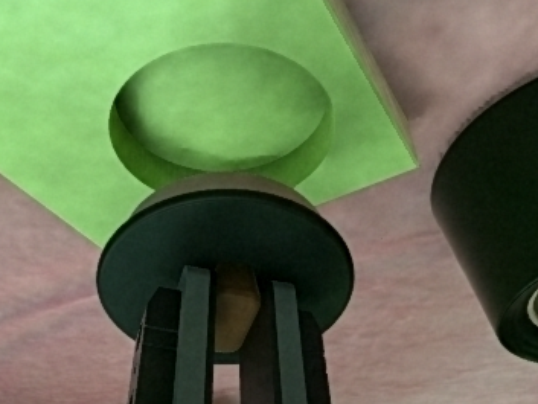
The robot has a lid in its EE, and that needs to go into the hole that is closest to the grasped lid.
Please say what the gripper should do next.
Tilt the lid's rear end 9.0° further from the camera, pivoting on its leading end. Move the lid 4.9 mm nearer to the camera. Then slide it straight in.
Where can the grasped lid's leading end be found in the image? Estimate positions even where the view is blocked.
(225,249)
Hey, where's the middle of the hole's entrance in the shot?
(222,135)
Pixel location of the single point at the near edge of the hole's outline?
(220,42)
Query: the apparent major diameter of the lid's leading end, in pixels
207 px
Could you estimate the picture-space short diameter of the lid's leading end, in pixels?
144 px
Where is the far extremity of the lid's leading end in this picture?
(227,314)
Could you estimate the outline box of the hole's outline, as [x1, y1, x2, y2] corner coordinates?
[109, 42, 334, 205]
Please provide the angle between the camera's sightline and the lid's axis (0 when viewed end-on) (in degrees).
46.0°
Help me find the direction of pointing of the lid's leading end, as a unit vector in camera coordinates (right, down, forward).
[-0.03, -0.70, 0.72]
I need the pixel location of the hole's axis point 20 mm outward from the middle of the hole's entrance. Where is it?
(224,191)
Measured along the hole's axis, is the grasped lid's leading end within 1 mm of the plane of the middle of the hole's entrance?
No
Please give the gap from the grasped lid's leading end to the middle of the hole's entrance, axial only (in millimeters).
35.1 mm
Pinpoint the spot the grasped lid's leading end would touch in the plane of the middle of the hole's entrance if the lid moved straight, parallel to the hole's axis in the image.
(223,147)
